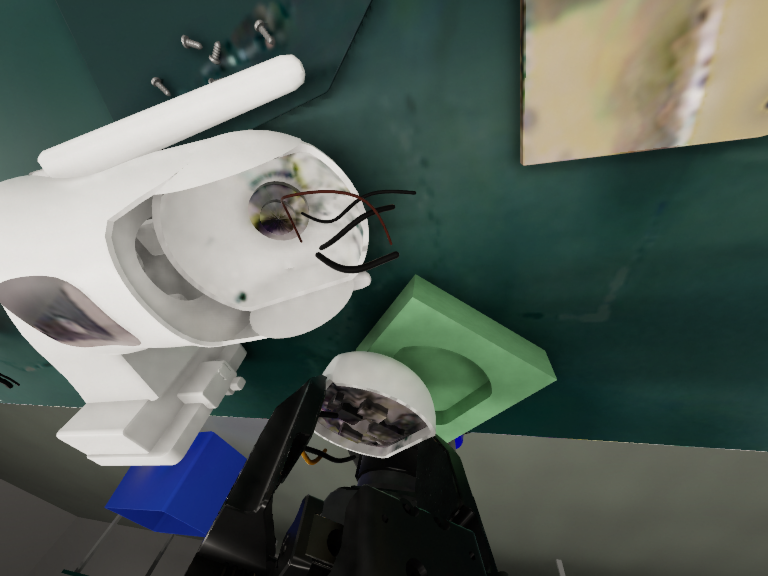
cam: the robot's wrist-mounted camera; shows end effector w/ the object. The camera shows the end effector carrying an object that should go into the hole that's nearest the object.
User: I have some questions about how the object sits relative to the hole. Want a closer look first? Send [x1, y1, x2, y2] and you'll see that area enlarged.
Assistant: [220, 166, 630, 576]
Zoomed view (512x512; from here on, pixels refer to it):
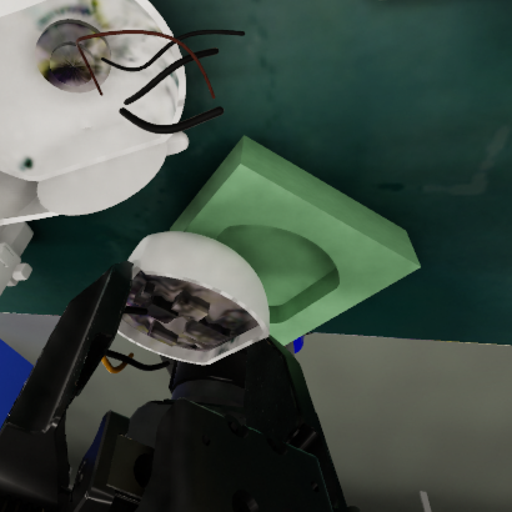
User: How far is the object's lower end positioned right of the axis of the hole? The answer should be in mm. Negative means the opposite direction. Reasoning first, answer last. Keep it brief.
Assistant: Leading end at (193, 269), hole at (257, 279)
Gap along the axis ≈ 5.9 mm
Pushed straight in, it lands at (195, 259)
Its miss has a component of 64.3 px left
Scale that way ≈ 1.91 px/mm
Offset = 64.3 / 1.91 = 33.7 mm
=> -33.7
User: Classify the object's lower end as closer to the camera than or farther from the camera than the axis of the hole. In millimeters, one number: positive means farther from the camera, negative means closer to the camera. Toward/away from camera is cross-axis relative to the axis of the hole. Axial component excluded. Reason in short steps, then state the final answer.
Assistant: Leading end at (193, 269), hole at (257, 279)
Gap along the axis ≈ 5.9 mm
Pushed straight in, it lands at (195, 259)
Its miss has a component of 9.7 px closer to the camera
Scale that way ≈ 1.19 px/mm
Offset = 9.7 / 1.19 = 8.2 mm
=> -8.2
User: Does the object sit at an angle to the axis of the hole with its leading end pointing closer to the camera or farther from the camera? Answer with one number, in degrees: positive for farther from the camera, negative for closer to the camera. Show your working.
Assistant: If it were straight, the object would be seen about 54° from end-on
It's seen about 59° from end-on
Its tail end leans 59 - 54 = 5° farther from the camera, so its leading end points closer to the camera
=> -5
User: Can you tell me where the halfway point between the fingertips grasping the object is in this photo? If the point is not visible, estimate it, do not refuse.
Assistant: (192, 297)
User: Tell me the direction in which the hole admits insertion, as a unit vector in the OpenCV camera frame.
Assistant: [0.16, -0.56, 0.81]
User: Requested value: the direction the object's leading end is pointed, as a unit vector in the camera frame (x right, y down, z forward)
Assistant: [0.21, -0.62, 0.76]
